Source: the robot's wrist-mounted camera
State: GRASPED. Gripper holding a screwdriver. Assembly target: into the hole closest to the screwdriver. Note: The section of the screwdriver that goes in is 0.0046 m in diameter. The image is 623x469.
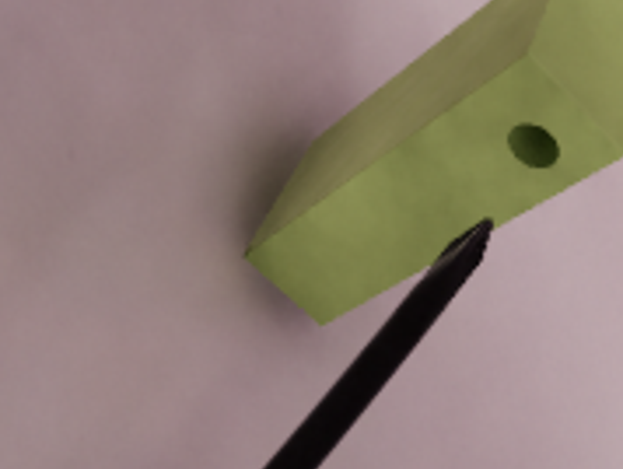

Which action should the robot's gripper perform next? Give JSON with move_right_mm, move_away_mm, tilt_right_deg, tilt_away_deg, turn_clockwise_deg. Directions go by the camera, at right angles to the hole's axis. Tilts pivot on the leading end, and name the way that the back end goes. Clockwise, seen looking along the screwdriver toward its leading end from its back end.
{"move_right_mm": 1.4, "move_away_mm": -4.0, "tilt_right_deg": 9, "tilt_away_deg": 0, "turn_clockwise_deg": 0}

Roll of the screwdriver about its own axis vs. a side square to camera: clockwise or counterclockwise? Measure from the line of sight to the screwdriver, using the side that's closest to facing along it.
clockwise

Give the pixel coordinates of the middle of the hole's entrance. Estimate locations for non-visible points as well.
(533, 146)

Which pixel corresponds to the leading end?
(489, 221)

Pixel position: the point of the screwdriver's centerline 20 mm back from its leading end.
(415, 315)

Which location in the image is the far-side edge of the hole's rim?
(525, 164)

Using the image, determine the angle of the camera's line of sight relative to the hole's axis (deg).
41

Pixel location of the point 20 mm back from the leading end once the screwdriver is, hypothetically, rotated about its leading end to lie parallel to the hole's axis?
(439, 330)

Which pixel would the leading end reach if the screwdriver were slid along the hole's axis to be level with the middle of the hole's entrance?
(515, 161)
